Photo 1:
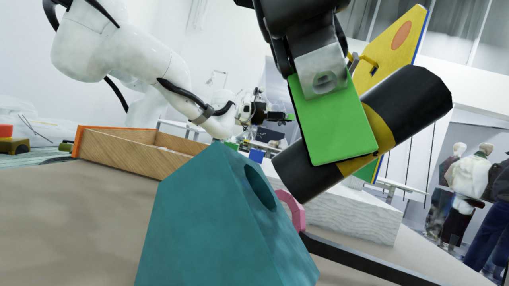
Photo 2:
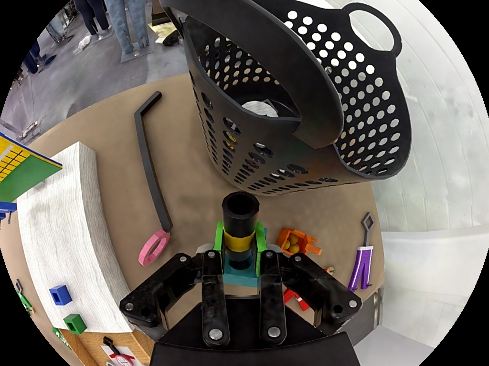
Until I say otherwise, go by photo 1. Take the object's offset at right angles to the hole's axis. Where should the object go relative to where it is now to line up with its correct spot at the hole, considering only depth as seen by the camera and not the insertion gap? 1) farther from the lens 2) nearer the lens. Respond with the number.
2
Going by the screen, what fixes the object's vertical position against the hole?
Bring it higher
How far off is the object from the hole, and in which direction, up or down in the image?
4.2 mm down
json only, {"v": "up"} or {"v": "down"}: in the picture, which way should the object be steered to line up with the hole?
{"v": "up"}
